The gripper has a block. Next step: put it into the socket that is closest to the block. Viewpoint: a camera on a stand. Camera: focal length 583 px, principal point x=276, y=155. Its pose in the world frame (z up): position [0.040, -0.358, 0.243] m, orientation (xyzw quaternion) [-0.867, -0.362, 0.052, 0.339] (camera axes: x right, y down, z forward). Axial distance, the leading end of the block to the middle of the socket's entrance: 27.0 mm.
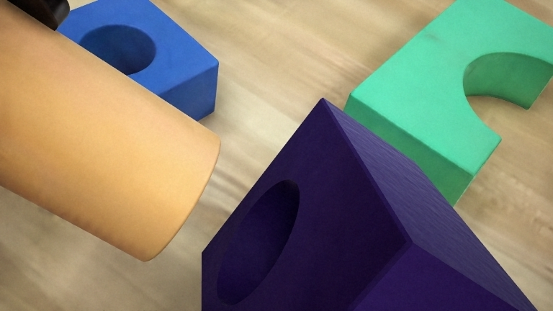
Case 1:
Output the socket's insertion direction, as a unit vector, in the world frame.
[0.78, 0.44, -0.44]
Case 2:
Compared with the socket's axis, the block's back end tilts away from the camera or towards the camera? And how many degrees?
0.7 deg away
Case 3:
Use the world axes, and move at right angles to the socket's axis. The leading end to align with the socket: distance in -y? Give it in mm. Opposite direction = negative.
-1.8
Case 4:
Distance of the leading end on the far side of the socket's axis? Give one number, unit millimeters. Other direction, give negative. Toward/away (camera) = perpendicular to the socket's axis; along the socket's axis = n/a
-5.6
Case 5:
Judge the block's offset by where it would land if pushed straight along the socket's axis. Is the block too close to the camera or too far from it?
Too close
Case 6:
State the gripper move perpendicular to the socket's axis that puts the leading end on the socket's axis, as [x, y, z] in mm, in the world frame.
[-3.3, 1.8, -4.0]
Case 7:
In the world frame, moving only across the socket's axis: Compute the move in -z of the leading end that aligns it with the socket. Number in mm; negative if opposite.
4.0
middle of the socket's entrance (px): x=256, y=240
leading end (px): x=181, y=197
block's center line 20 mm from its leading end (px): x=115, y=159
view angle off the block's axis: 77.9 deg
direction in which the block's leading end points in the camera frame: [0.80, 0.52, 0.31]
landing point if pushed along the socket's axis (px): x=262, y=244
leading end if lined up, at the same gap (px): x=177, y=195
